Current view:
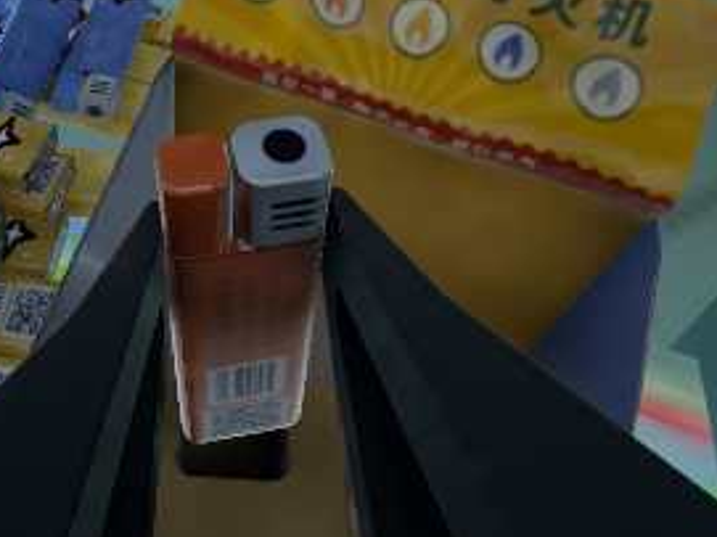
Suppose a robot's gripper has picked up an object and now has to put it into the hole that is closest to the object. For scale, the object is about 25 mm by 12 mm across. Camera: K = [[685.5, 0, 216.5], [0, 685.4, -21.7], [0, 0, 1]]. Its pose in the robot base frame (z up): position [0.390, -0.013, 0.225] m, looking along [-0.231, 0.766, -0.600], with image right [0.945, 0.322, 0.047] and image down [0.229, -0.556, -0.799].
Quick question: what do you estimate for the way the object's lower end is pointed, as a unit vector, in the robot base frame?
[0.06, 0.02, -1.00]

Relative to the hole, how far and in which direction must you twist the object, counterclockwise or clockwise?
Twist it 11° clockwise.

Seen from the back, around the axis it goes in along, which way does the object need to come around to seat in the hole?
Clockwise

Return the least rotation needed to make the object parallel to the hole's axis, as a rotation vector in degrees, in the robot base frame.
[-1, 3, 0]

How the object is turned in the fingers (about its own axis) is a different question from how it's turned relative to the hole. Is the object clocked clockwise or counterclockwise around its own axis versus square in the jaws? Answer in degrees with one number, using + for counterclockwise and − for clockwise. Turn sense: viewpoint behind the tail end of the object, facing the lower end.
9

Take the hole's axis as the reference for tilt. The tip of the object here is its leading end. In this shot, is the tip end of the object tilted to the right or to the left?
It's tilted to the right.

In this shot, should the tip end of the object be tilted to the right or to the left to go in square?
It should be tilted to the left.
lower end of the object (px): (239, 404)
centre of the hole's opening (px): (232, 445)
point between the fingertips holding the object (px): (244, 224)
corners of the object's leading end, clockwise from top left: (177, 384), (290, 364), (304, 424), (184, 447)
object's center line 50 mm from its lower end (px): (241, 275)
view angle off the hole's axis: 19 deg
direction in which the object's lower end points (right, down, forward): [0.02, 0.80, 0.60]
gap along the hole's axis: 21 mm
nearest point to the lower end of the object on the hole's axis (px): (239, 405)
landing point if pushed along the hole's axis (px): (233, 443)
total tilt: 4 deg
